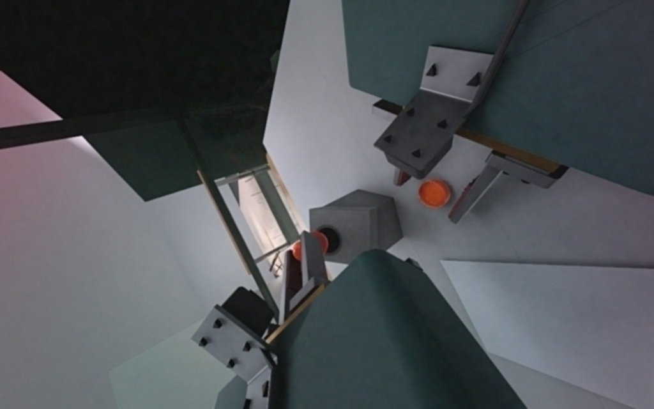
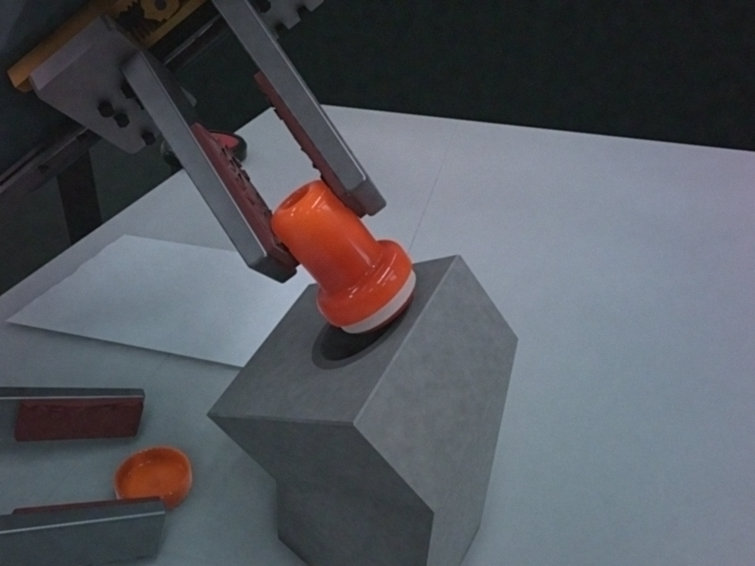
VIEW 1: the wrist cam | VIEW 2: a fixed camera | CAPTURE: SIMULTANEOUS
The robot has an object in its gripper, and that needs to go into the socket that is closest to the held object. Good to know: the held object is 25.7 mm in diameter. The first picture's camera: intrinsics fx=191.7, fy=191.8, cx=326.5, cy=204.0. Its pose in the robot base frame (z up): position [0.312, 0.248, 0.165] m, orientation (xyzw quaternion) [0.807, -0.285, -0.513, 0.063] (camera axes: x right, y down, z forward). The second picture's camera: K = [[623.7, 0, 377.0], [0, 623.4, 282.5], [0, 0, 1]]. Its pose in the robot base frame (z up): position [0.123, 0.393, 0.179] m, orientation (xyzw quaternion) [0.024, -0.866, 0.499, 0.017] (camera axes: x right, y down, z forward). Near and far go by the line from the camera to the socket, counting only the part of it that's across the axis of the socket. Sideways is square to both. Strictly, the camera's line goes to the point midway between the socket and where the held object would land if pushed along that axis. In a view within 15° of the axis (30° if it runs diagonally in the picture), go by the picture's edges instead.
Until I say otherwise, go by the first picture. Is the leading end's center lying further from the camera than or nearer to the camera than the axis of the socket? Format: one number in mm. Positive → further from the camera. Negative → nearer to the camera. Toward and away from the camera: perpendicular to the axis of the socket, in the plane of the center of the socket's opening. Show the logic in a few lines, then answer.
The first picture: leading end at (318, 242), socket at (327, 240)
The second picture: leading end at (381, 304), socket at (361, 322)
Let g be the gap along the axis, d the offset away from the first picture's camera, and s the offset downward in the first picture
s ≈ -2.1 mm
In the first picture it looks 9.2 mm out along the axis: 0.5 g + 0.87 d + 0.01 s = 9.2
In the second picture it looks 0.1 mm out along the axis: 0.9 g - 0.2 d + 0.38 s = 0.1
Solving: g = 3.0 mm, d = 8.9 mm
Answer: 8.9
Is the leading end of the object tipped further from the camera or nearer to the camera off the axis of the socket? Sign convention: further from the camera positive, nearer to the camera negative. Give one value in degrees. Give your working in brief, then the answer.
Leading end at (318, 242)
30 mm back along its center line: (302, 250)
If it were straight, that would be at (302, 250)
The difference has a component of 0.2 px nearer to the camera
At about 0.9 px/mm, that's 0.2 / 0.9 = 0.2 mm
Its tail end leans asin(0.2 / 30) = 0° that way
Answer: 0
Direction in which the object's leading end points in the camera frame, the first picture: [0.44, -0.06, 0.90]
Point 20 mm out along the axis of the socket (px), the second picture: (315, 267)
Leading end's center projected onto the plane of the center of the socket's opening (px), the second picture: (388, 313)
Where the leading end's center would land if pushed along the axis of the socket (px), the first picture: (320, 241)
